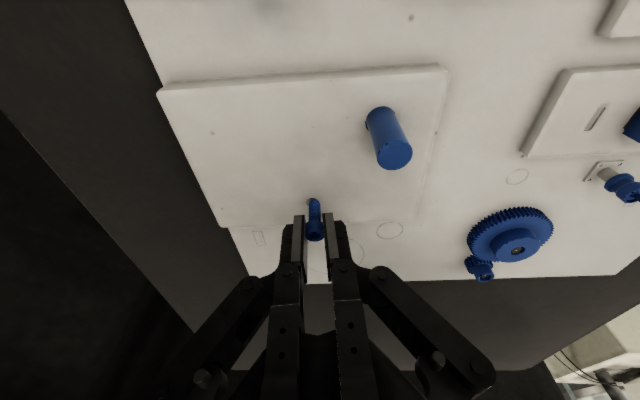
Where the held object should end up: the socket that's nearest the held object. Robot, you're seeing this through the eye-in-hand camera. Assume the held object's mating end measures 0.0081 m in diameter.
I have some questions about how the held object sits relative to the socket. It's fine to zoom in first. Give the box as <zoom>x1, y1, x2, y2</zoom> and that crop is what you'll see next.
<zoom>260, 160, 360, 260</zoom>
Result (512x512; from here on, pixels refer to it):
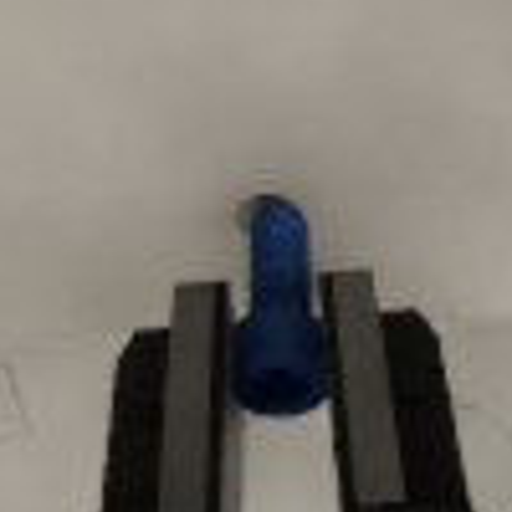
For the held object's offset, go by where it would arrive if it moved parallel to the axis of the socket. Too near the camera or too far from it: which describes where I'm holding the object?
Too near the camera.
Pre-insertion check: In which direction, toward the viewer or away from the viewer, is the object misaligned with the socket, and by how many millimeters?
Toward the viewer, 2 mm
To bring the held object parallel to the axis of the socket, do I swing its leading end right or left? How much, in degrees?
1° right
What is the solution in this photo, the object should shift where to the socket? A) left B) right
A
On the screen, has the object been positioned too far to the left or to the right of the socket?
It has been positioned too far to the right.
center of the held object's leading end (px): (279, 224)
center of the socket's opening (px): (267, 219)
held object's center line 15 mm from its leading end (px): (279, 307)
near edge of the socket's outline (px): (268, 195)
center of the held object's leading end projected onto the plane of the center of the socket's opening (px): (280, 208)
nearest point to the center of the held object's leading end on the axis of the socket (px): (267, 235)
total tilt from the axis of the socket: 3°
